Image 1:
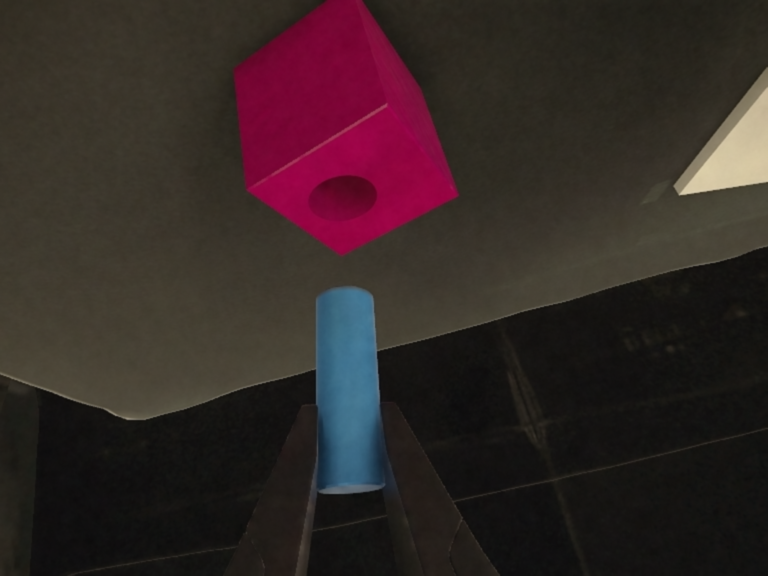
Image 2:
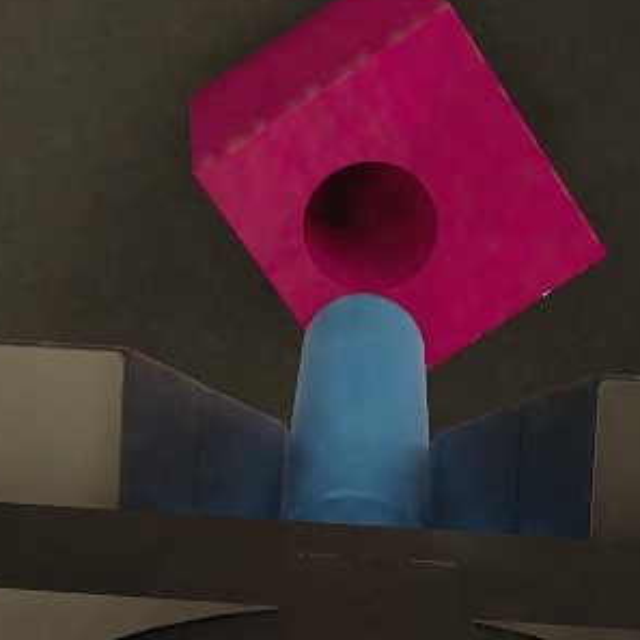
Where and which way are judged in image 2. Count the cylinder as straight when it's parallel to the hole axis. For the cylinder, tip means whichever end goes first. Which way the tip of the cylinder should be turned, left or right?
It should be turned to the left.
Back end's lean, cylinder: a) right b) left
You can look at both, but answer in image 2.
b
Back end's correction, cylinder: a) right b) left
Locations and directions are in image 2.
a
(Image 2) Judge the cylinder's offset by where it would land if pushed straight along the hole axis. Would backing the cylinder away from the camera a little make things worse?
Yes
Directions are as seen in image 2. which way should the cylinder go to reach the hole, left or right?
right
